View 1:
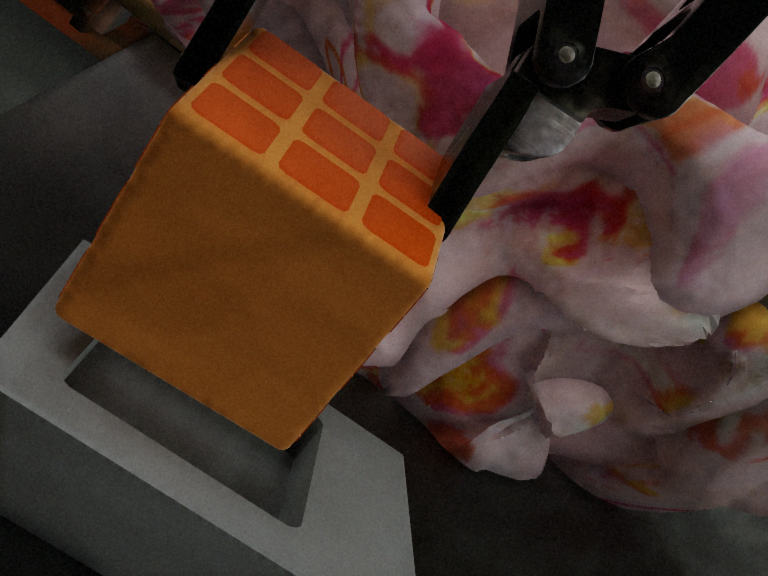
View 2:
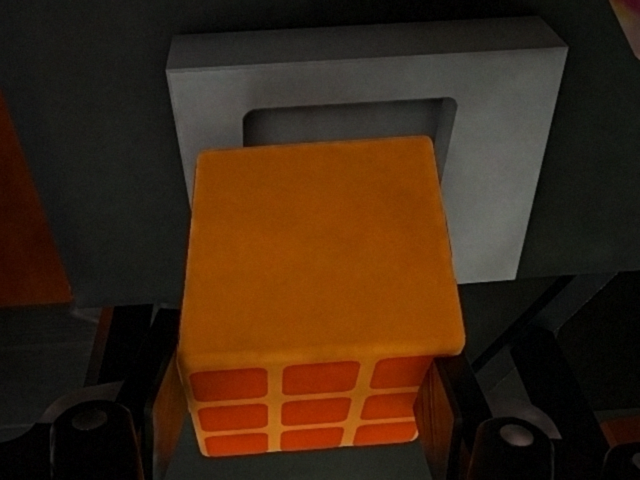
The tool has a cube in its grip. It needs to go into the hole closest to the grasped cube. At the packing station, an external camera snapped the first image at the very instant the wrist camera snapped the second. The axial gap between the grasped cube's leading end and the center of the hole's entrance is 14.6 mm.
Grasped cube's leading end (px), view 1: [210, 321]
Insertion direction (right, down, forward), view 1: [-0.61, 0.75, 0.25]
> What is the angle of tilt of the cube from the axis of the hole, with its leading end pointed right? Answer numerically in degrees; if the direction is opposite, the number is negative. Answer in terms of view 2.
+3
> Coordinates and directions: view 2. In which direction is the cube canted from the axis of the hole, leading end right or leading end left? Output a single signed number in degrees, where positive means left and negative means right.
-3
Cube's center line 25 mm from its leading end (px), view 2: [315, 288]
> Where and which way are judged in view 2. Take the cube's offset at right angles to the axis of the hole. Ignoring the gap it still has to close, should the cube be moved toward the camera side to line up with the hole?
No
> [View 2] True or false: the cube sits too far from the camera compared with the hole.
False
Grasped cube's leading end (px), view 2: [309, 209]
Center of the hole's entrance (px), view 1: [210, 403]
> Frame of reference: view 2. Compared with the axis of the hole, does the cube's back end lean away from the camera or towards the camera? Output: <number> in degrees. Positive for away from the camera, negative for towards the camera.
+14
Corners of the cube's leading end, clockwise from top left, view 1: [134, 195], [333, 324], [296, 465], [51, 318]
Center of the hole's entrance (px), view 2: [342, 190]
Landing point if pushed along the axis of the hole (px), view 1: [174, 368]
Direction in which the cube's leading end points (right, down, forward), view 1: [-0.58, 0.65, 0.48]
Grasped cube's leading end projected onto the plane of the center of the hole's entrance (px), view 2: [305, 179]
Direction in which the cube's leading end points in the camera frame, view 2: [-0.07, -0.81, 0.59]
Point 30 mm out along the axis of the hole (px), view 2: [356, 257]
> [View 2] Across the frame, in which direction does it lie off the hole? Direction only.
left
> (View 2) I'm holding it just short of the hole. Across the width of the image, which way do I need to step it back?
To the right.
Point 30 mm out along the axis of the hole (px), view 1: [287, 304]
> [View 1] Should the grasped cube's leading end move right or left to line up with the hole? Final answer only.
Right
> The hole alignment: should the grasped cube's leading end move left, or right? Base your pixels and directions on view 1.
Right
